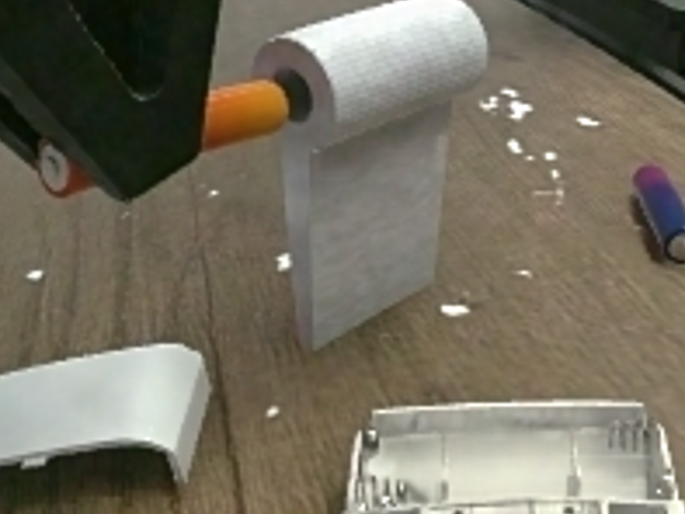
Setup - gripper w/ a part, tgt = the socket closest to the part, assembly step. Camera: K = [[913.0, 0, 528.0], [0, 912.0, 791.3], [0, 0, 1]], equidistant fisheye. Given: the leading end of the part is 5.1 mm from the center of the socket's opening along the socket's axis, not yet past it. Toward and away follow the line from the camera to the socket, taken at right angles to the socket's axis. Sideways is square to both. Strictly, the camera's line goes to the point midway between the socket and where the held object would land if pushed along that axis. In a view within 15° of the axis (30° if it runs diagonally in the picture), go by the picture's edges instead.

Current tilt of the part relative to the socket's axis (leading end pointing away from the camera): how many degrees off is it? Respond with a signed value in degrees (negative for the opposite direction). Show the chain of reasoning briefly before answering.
If it were straight, the part would be seen about 56° from end-on
It's seen about 46° from end-on
Its rear end leans 56 - 46 = 10° closer to the camera, so its leading end points farther from the camera
Answer: 10
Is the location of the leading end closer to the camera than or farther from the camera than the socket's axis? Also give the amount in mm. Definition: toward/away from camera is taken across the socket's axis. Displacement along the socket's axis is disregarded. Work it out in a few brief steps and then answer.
Leading end at (268, 107), socket at (291, 95)
Gap along the axis ≈ 5.1 mm
Pushed straight in, it lands at (291, 98)
Its miss has a component of 1.0 px farther from the camera
Scale that way ≈ 3.44 px/mm
Offset = 1.0 / 3.44 = 0.3 mm
Answer: 0.3 mm farther
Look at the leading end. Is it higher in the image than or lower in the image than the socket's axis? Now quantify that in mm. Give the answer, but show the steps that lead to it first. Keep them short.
Leading end at (268, 107), socket at (291, 95)
Gap along the axis ≈ 5.1 mm
Pushed straight in, it lands at (291, 98)
Its miss has a component of 3.0 px down in the image
Scale that way ≈ 5.27 px/mm
Offset = 3.0 / 5.27 = 0.6 mm
Answer: 0.6 mm lower
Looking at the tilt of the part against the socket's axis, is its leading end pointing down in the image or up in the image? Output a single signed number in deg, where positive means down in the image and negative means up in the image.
7
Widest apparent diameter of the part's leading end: 55 px
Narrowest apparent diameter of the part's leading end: 42 px
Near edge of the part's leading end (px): (289, 100)
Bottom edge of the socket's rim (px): (302, 122)
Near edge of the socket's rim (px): (309, 88)
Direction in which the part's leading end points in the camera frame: [0.51, -0.64, 0.57]
